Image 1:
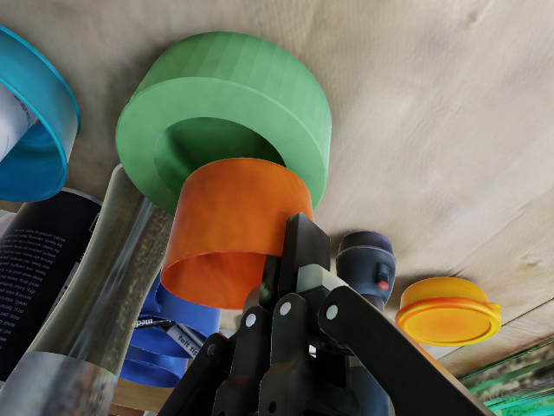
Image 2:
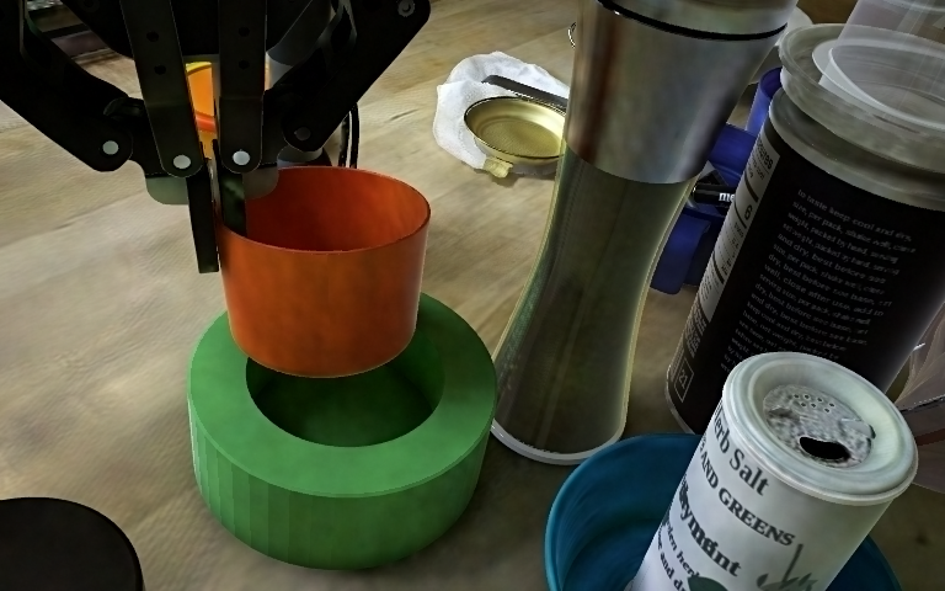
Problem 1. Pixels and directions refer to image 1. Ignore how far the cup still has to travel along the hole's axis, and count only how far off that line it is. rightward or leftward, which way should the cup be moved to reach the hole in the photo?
leftward
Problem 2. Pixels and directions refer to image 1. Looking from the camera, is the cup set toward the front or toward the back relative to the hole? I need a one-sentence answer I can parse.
It is set toward the back.
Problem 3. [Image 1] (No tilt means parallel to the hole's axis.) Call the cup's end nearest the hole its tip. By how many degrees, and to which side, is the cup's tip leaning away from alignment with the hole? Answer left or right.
10 degrees, left
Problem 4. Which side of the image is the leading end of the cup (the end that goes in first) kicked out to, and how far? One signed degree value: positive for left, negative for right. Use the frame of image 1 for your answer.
10°
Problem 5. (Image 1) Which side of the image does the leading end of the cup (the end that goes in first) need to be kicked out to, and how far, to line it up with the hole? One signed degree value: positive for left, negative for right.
-10°
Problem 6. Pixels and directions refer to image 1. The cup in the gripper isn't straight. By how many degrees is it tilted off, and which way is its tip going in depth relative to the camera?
6°, tip toward the camera
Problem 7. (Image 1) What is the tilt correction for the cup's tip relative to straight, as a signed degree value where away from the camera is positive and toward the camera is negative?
+6°
